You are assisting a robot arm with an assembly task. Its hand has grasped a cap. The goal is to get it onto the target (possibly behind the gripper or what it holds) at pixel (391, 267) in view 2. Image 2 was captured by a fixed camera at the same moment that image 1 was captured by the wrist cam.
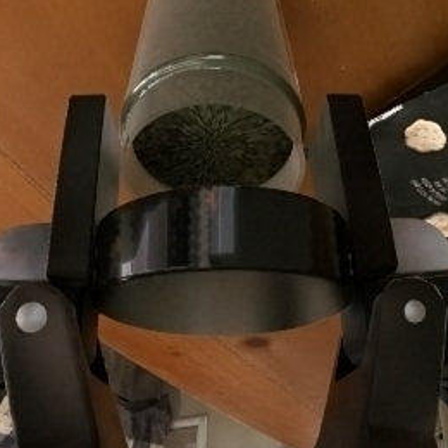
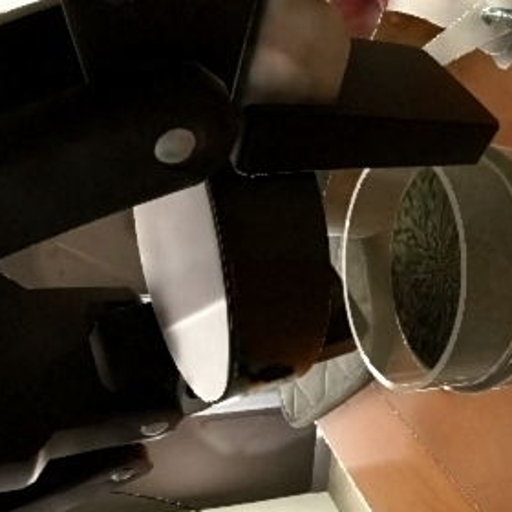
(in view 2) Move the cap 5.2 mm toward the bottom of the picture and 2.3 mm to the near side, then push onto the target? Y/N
No. Swing the cap's back end 10.0° toward the top of the picture and 10.6° to the far side, pivoting on its leading end. Then make that move, and push it straight on.
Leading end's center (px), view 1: (221, 243)
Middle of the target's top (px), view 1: (212, 173)
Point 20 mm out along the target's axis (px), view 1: (211, 249)
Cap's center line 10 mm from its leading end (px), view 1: (222, 297)
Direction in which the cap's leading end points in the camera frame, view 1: [0.02, -0.83, 0.56]
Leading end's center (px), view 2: (248, 234)
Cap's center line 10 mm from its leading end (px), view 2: (185, 247)
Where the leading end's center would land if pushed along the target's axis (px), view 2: (384, 235)
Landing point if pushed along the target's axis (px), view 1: (220, 155)
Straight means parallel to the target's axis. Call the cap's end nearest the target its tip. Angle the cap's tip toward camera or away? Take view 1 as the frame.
away
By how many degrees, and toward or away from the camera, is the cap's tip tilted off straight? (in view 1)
14.5 degrees, toward the camera.
